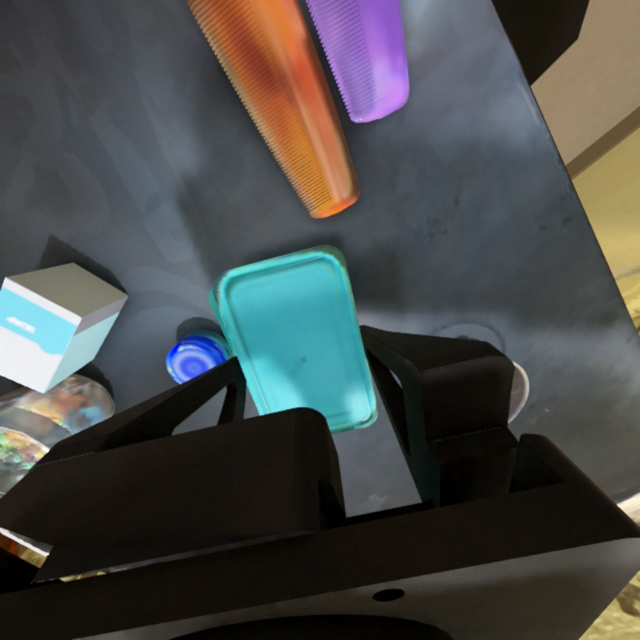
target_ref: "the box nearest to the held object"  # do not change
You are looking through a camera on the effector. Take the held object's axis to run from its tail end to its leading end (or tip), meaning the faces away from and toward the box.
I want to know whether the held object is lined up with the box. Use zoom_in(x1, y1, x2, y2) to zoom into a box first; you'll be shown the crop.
zoom_in(80, 140, 410, 470)
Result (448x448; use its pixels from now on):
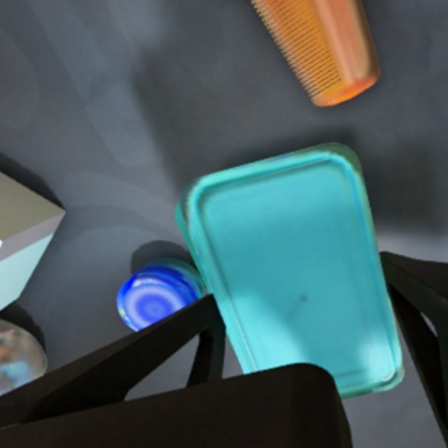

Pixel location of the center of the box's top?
(284, 291)

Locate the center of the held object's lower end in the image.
(302, 290)

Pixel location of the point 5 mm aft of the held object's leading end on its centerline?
(301, 295)

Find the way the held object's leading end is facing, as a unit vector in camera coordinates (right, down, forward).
[-0.02, -0.29, 0.96]

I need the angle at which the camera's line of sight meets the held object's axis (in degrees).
25 degrees

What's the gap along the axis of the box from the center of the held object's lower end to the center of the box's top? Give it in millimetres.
14.1 mm

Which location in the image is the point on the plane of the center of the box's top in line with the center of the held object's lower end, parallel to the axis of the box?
(303, 273)

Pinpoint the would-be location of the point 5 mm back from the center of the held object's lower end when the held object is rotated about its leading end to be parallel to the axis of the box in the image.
(302, 296)

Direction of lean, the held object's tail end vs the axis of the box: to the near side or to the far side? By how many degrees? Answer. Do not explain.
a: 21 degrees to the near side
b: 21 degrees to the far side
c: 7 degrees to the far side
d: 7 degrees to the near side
d

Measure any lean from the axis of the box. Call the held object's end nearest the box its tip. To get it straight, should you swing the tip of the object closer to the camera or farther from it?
closer

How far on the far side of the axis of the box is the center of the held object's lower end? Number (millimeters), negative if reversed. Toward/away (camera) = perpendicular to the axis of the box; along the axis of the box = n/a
-10.1

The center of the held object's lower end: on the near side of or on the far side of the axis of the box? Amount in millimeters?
Near side, 10.1 mm

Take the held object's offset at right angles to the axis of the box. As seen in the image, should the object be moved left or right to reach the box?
Left

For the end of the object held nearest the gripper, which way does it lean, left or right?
left

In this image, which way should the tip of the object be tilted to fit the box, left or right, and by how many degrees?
Left, 3 degrees

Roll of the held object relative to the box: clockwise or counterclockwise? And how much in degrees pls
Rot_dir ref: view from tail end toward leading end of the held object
Counterclockwise, 1 degree

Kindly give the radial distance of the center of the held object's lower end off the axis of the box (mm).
12.9 mm
